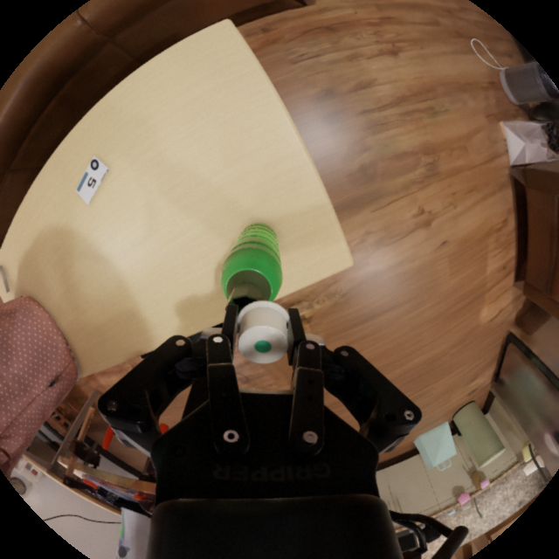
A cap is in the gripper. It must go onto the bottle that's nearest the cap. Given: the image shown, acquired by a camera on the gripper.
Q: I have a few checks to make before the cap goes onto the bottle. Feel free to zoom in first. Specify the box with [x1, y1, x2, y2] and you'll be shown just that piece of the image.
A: [200, 260, 320, 380]
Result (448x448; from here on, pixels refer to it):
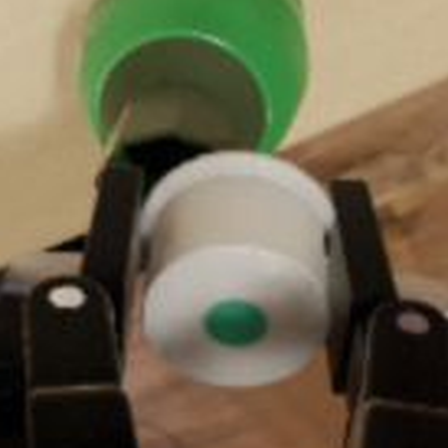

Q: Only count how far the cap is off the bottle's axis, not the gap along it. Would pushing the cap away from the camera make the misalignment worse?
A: No

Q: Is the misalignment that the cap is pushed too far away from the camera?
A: No

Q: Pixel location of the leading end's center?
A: (238, 235)

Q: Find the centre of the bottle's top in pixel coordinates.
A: (167, 193)

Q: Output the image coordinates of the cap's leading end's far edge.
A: (227, 311)

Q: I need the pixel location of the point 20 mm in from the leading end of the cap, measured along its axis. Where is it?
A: (235, 309)

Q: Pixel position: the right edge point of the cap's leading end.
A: (339, 247)

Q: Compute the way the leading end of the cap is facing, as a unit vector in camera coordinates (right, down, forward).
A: [-0.03, -0.43, 0.90]

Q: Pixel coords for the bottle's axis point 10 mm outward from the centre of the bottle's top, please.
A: (161, 221)

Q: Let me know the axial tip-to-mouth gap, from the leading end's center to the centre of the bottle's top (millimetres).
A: 18.1 mm

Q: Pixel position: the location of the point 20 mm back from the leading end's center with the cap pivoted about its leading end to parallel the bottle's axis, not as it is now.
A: (235, 306)

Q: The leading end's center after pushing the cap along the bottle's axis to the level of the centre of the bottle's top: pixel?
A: (241, 183)

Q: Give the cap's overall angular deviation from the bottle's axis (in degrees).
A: 2°
